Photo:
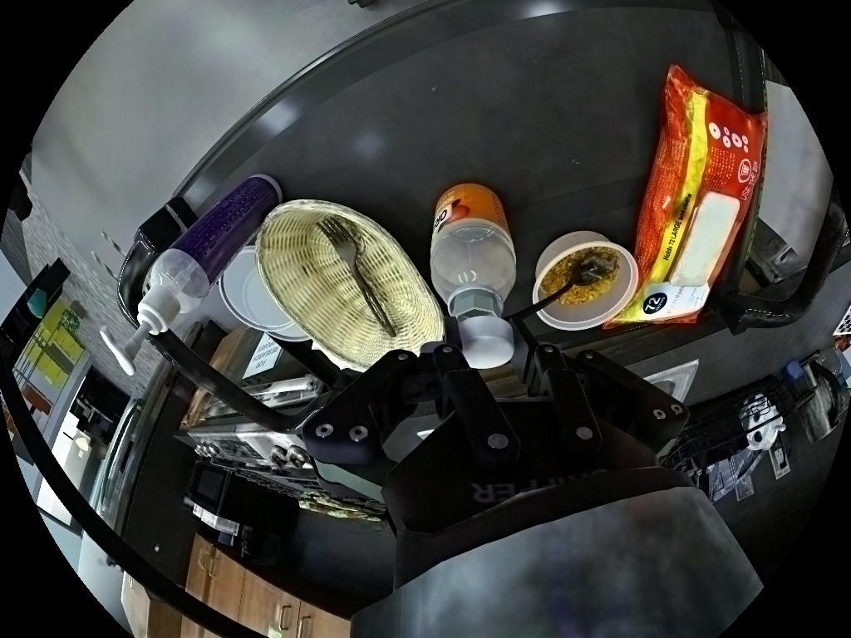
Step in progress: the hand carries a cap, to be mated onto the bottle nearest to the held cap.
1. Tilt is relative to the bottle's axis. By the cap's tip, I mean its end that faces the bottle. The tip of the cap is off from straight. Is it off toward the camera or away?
toward
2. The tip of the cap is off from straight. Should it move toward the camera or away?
away
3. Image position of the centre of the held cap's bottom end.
(483, 333)
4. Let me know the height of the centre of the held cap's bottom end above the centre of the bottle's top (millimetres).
3.2
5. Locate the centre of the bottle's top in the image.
(476, 325)
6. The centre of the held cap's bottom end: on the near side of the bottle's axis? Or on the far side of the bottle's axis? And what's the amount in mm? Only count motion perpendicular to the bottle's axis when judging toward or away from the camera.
4.1 mm to the far side
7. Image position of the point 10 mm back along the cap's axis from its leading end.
(483, 348)
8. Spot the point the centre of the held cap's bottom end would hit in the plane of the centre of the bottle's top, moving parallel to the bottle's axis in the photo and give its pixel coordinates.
(482, 329)
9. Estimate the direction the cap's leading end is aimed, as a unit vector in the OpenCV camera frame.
[0.07, -0.79, 0.60]
